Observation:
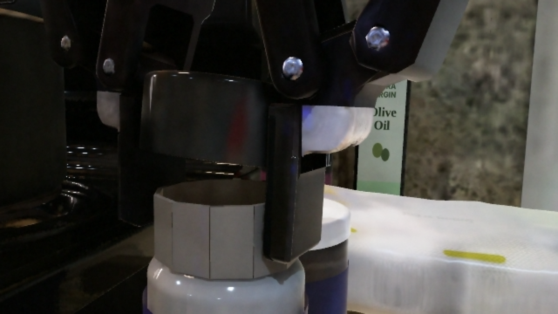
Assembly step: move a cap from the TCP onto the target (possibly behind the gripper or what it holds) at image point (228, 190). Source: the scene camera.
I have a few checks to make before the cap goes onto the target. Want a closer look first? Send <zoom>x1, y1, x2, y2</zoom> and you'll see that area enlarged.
<zoom>60, 0, 340, 280</zoom>
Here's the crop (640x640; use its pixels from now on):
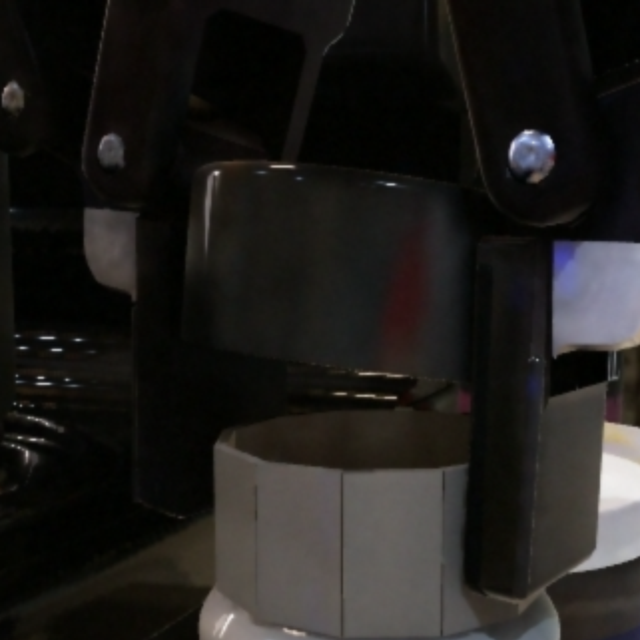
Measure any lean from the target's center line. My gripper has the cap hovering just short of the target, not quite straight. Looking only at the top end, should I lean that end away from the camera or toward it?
Toward the camera.
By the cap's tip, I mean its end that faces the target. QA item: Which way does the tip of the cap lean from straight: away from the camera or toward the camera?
The tip leans 5.2° toward the camera.
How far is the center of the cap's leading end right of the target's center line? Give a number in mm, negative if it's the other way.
-1.6
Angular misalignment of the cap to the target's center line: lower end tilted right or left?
left
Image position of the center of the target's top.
(384,435)
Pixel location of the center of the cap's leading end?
(371,368)
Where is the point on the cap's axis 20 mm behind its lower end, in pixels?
(387,202)
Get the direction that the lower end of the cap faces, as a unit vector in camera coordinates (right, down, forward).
[-0.10, 1.00, 0.02]
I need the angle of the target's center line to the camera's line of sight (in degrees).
78.7°
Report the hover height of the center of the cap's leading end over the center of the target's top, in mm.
7.7 mm
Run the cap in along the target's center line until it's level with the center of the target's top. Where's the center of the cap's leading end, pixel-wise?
(371,430)
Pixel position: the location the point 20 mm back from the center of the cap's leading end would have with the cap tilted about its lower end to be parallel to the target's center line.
(372,200)
